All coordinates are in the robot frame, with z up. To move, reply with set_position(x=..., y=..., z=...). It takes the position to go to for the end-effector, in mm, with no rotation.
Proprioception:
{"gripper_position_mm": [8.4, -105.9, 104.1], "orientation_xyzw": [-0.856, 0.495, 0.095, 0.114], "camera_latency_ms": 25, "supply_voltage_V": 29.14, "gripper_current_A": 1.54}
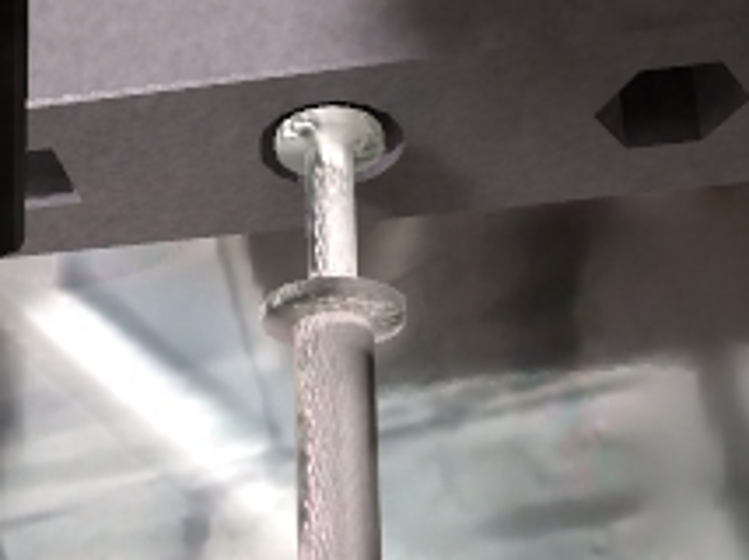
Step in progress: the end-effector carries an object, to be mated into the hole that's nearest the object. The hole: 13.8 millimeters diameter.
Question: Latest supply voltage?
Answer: 29.14 V
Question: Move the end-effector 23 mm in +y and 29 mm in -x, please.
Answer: set_position(x=-20.6, y=-82.9, z=104.1)
